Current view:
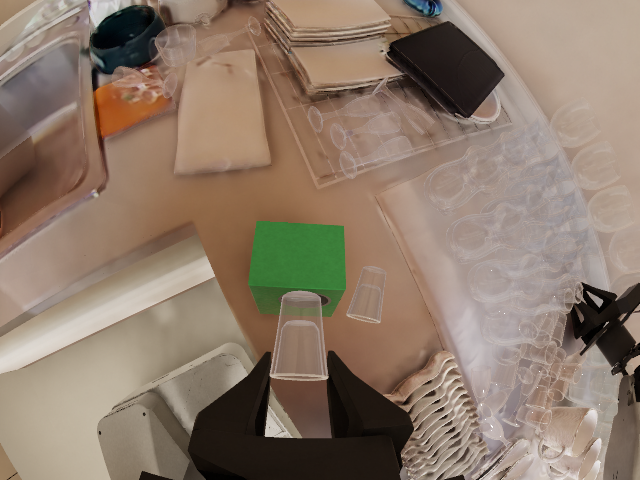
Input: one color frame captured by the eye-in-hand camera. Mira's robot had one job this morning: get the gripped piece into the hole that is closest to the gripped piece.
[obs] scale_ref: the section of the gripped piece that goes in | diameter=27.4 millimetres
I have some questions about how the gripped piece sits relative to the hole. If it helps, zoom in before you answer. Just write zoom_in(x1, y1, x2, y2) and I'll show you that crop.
zoom_in(230, 280, 370, 420)
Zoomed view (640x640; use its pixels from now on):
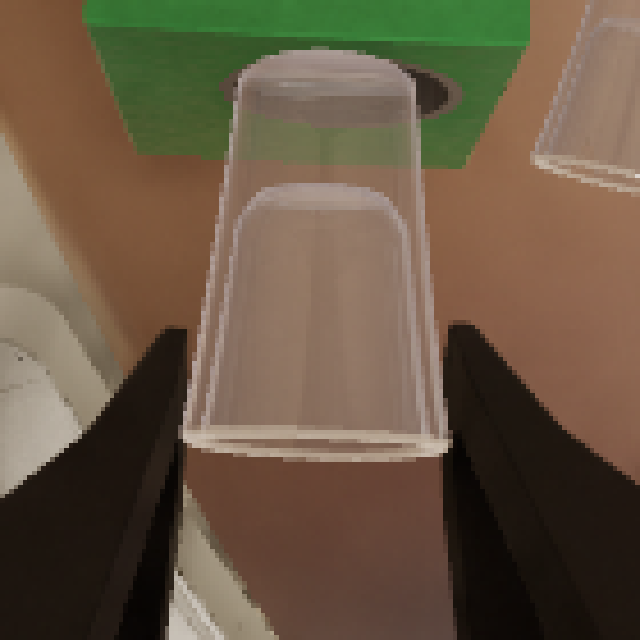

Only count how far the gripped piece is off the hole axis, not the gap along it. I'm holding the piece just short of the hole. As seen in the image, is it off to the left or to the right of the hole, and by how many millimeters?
To the left, 2 mm

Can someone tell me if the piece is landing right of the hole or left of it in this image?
It's landing left of it.

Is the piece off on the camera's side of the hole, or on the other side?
the camera's side

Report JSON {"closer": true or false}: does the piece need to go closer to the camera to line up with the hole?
{"closer": false}

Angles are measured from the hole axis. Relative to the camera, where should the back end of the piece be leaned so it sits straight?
Away from the camera

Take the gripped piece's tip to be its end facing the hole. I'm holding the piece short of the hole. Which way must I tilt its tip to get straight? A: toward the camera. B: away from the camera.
A
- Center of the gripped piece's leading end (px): (327,80)
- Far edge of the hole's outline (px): (340,124)
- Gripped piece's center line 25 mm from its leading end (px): (321,255)
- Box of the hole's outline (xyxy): [234, 59, 449, 124]
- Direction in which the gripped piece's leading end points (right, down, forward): [0.01, -0.84, 0.54]
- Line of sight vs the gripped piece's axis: 69°
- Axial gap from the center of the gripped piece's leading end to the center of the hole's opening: 2 mm
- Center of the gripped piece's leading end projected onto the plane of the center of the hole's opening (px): (327,69)
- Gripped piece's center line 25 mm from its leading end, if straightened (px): (321,257)
